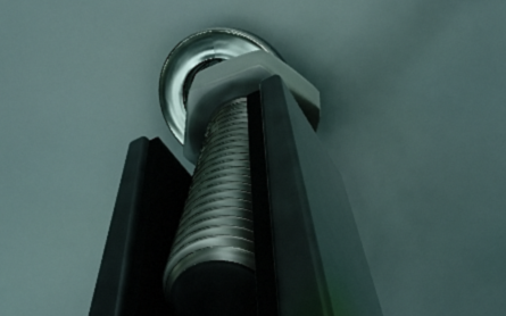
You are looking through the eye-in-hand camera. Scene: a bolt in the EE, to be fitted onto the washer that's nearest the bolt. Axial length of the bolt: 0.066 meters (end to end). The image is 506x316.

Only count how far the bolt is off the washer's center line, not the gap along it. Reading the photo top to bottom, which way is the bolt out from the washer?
Toward the bottom
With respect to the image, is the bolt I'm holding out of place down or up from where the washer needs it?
down
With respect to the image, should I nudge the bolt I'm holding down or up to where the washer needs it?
up
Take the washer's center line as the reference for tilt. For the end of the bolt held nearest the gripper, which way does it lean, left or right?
right
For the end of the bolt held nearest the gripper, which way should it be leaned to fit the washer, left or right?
left
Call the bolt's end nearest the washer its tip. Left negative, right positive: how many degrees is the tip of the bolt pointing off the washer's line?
-14.6°
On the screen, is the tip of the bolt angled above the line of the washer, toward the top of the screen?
Yes
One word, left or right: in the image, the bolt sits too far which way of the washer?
right
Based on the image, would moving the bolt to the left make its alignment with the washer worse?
No
